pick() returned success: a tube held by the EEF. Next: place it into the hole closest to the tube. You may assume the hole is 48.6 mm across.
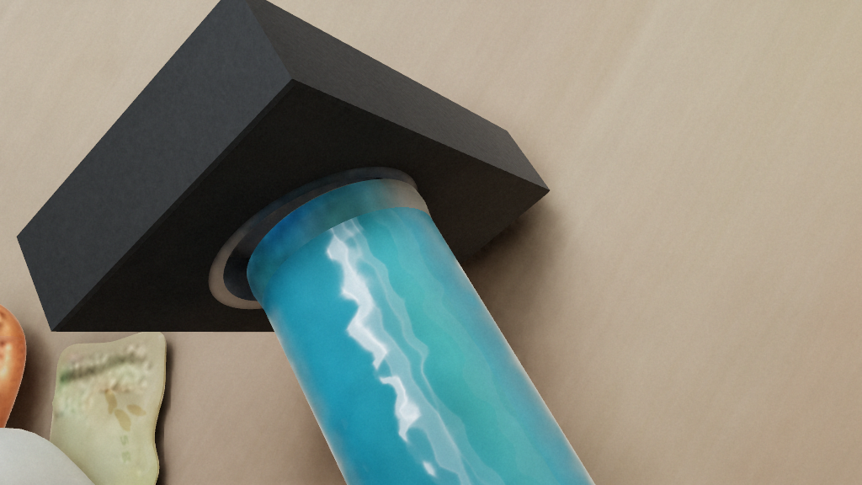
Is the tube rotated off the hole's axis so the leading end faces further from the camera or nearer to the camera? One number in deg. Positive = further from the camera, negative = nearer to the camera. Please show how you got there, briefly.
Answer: If it were straight, the tube would be seen about 64° from end-on
It's seen about 62° from end-on
Its back end leans 64 - 62 = 2° nearer to the camera, so its leading end points further from the camera
Answer: 2
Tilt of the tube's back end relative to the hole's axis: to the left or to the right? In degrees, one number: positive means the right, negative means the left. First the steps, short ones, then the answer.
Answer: Leading end at [334, 237]
50 mm back along its center line: [431, 415]
If it were straight, that would be at [435, 415]
The difference has a component of 3.2 px to the left
At about 4.58 px/mm, that's 3.2 / 4.58 = 0.7 mm
Its back end leans asin(0.7 / 50) = 1° that way, so its leading end points to the right
Answer: -1
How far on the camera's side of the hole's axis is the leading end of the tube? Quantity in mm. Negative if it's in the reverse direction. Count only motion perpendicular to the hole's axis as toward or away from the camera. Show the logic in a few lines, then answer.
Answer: Leading end at [334, 237], hole at [318, 242]
Gap along the axis ≈ 0.8 mm
Pushed straight in, it lands at [333, 234]
Its miss has a component of 0.1 px nearer to the camera
Scale that way ≈ 1.81 px/mm
Offset = 0.1 / 1.81 = 0.1 mm
Answer: 0.1
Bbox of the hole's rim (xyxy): [223, 177, 405, 301]
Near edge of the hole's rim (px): [293, 199]
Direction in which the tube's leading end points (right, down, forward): [-0.48, -0.78, 0.40]
